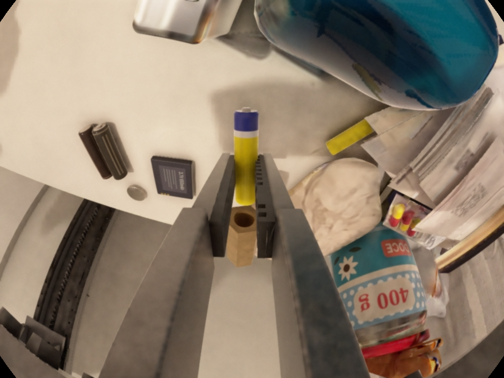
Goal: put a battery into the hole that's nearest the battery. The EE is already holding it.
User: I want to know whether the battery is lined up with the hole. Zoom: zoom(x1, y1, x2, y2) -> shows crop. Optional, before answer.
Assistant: zoom(170, 120, 300, 250)
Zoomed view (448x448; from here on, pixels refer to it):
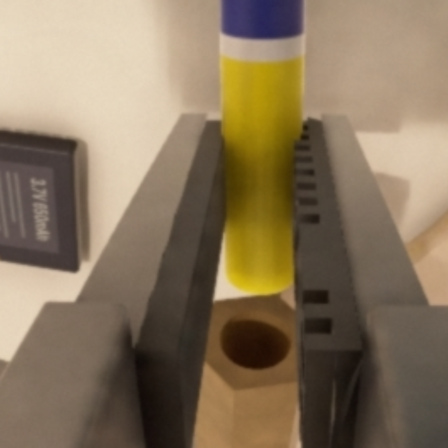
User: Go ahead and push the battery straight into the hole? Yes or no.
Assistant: No. Swing the battery's rear end 4 degrees to the right and 17 degrees toward the viewer, pivoting on its leading end. Move the battery 2 mm toward the viewer. Then guide it straight in.
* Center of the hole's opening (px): (255, 339)
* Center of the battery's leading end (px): (261, 278)
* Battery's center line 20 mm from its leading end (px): (261, 146)
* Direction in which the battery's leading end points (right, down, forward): [-0.01, 0.87, 0.49]
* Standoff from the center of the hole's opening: 12 mm
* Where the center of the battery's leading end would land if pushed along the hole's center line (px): (257, 327)
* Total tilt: 17 degrees
